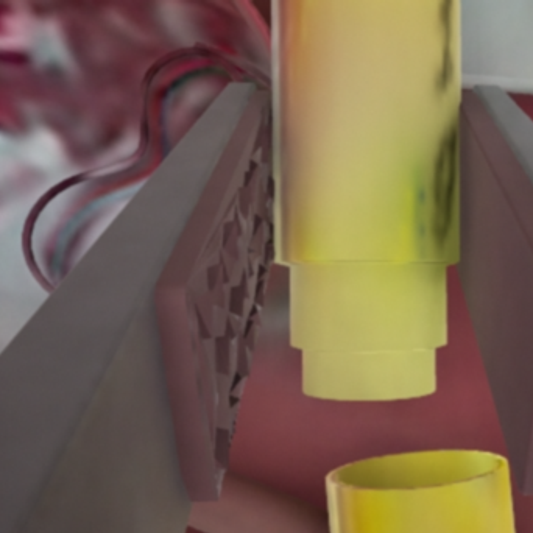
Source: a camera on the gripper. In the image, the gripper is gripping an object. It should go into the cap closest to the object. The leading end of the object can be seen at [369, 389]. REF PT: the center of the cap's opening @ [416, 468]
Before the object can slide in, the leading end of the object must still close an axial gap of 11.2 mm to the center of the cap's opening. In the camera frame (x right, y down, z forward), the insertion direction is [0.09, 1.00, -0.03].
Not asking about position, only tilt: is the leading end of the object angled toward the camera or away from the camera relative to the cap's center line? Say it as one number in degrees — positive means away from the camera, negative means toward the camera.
3

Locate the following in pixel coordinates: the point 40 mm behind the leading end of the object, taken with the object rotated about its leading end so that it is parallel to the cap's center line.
[341, 85]

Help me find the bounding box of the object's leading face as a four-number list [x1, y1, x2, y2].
[302, 380, 435, 400]

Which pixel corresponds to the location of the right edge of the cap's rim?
[496, 460]

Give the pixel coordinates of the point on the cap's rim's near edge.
[421, 487]

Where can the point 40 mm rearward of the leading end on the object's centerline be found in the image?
[366, 79]

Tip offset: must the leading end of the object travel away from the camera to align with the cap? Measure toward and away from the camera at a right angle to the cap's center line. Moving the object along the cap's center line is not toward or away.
yes

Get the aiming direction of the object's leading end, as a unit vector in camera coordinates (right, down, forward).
[0.01, 1.00, 0.02]

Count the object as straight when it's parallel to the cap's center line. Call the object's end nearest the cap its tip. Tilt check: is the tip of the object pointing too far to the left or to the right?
left

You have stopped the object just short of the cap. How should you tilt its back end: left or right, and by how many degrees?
Left, 5°

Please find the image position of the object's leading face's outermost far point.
[370, 380]

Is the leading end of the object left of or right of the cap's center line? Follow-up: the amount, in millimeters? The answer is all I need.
left, 5 mm

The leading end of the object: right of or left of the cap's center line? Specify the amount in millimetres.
left, 5 mm

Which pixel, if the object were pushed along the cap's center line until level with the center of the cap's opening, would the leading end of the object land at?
[377, 476]
